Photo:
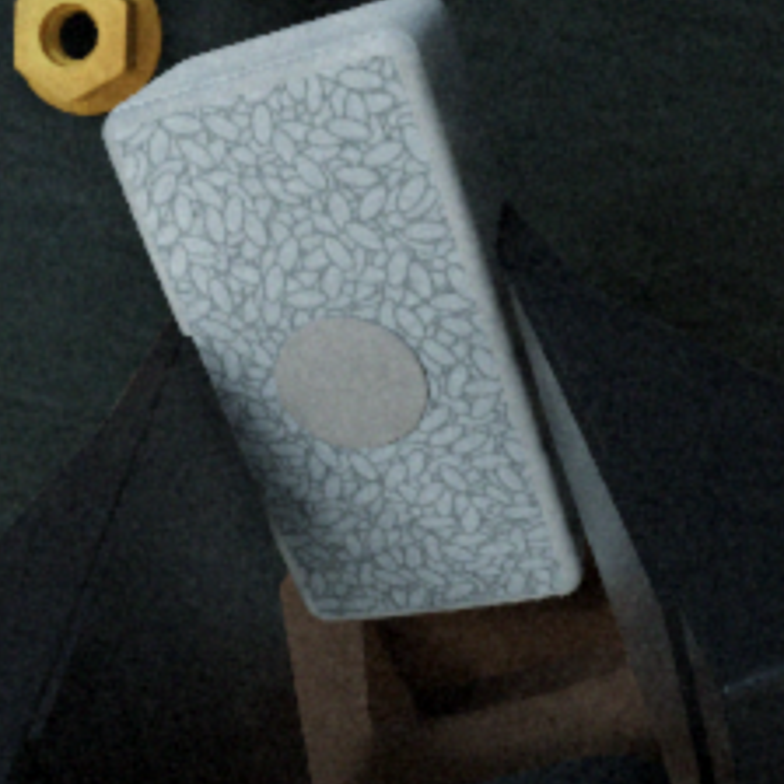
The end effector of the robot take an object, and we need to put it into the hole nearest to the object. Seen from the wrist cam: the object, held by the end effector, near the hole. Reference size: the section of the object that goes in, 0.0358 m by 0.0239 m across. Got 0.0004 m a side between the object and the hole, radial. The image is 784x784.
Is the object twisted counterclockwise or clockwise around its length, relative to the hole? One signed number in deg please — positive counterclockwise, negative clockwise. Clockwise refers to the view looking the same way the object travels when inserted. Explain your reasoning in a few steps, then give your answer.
Across its leading end, its midline runs from (337, 572) to (587, 538)
Matched to the hole, that would run from (334, 589) to (585, 522)
So it's rolled about 12° clockwise
Answer: -12
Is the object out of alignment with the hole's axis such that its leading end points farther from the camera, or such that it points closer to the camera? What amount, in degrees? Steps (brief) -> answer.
If it were straight, the object would be seen about 39° from end-on
It's seen about 52° from end-on
Its tail end leans 52 - 39 = 13° farther from the camera, so its leading end points closer to the camera
Answer: Closer, 13°
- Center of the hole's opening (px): (489, 633)
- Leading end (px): (458, 558)
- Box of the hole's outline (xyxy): [360, 535, 634, 731]
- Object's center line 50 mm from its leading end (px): (332, 224)
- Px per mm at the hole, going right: 7.1
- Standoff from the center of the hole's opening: 16.9 mm
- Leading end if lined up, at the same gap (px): (462, 567)
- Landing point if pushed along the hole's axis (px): (485, 624)
